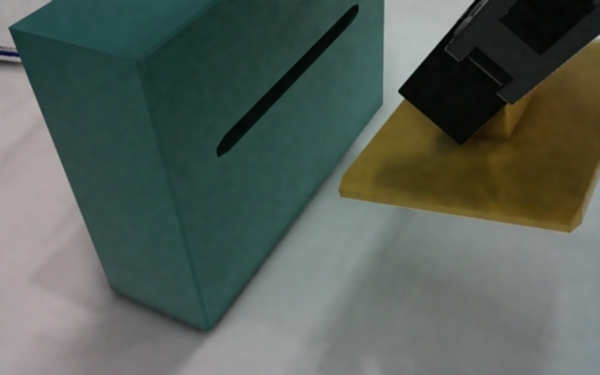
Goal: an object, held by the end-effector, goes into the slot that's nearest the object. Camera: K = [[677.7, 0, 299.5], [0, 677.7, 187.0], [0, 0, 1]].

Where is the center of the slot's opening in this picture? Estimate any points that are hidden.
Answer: (297, 70)
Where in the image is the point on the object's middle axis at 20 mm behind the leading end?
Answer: (484, 112)
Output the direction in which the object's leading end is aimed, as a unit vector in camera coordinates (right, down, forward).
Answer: [-0.83, -0.13, 0.54]
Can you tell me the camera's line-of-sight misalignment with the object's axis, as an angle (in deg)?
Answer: 65
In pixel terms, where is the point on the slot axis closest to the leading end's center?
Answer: (398, 94)
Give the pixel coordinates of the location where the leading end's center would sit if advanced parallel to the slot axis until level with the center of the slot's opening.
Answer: (305, 83)
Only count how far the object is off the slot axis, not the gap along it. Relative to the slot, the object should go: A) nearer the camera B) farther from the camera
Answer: A
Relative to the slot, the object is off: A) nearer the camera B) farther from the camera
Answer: B
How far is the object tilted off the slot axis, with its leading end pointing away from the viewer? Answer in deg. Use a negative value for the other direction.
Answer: 8
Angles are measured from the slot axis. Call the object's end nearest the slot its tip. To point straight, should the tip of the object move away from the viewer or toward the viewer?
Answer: toward
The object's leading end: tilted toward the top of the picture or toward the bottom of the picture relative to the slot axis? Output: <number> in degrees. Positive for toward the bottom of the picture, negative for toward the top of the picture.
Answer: 9
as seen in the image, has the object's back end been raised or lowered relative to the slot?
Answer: it's been raised.
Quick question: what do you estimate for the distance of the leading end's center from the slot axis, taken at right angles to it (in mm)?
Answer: 6.9
